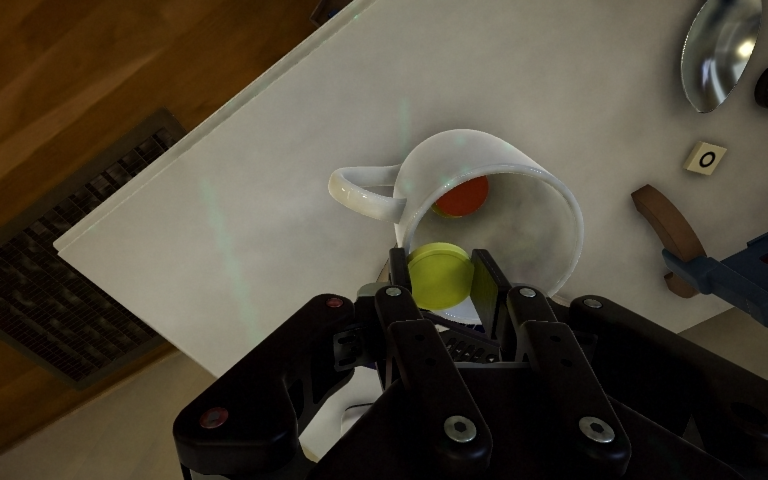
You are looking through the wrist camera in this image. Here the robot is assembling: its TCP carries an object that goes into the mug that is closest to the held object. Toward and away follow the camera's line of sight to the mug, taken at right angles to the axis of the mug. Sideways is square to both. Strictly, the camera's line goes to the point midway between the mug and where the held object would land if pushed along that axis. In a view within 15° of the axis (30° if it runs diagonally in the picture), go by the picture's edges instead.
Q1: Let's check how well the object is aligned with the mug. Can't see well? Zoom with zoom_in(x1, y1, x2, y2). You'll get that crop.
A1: zoom_in(270, 50, 700, 480)
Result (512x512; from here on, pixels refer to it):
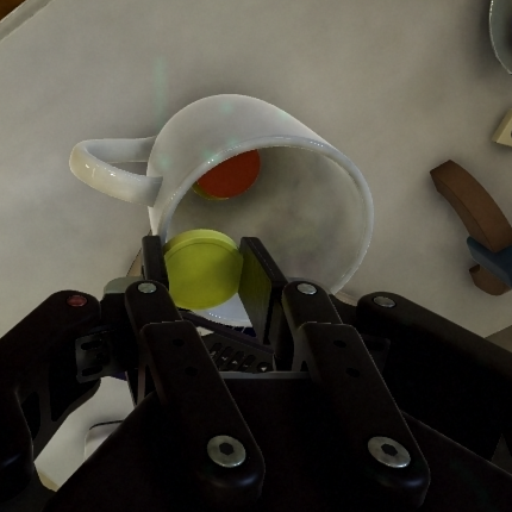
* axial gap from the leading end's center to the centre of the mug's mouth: 5.5 mm
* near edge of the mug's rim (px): (229, 157)
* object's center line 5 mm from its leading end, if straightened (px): (200, 273)
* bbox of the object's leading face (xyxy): [153, 228, 242, 300]
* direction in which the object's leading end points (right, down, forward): [-0.03, -0.51, 0.86]
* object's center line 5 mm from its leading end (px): (200, 274)
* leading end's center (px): (198, 266)
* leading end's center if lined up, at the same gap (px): (269, 250)
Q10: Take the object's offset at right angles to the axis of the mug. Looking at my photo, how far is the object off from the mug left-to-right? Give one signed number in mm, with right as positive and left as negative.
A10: -26.2 mm
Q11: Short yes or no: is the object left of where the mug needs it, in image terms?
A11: Yes
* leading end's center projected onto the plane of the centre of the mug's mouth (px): (195, 258)
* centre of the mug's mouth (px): (265, 242)
